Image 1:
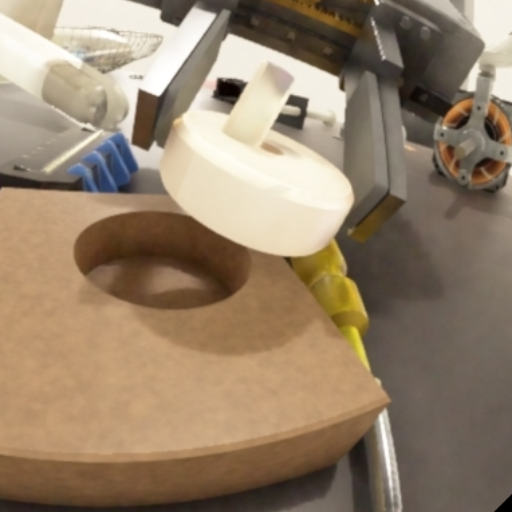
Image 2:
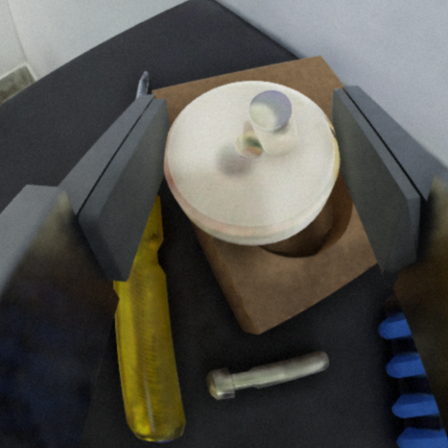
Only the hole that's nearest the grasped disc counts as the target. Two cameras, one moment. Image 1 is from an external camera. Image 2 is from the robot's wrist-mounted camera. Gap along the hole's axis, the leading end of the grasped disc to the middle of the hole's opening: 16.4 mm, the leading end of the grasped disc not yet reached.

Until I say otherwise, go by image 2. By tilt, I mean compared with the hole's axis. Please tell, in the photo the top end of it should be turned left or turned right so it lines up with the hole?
right
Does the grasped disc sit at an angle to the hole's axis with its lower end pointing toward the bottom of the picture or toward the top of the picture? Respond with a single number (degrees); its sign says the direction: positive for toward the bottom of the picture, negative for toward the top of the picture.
0
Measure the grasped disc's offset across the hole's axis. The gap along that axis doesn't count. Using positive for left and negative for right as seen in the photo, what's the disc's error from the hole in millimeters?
+16.6 mm
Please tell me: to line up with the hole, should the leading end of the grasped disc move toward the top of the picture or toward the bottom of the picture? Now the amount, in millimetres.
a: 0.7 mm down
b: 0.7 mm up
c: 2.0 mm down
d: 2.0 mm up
d
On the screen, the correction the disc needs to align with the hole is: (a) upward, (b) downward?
(a) upward
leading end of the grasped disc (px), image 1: [246, 198]
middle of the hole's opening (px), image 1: [163, 250]
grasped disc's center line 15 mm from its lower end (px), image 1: [274, 135]
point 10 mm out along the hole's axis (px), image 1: [168, 213]
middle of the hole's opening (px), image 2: [292, 191]
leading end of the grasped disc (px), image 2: [252, 168]
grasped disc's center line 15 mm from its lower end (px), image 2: [250, 137]
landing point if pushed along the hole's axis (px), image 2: [240, 192]
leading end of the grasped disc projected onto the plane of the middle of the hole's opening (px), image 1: [233, 262]
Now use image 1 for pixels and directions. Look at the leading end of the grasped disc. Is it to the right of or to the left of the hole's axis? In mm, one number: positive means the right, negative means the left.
16.7
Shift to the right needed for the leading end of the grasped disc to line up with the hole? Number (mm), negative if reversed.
-16.7
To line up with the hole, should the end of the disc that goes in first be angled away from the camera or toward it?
toward
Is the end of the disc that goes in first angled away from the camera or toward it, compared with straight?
away
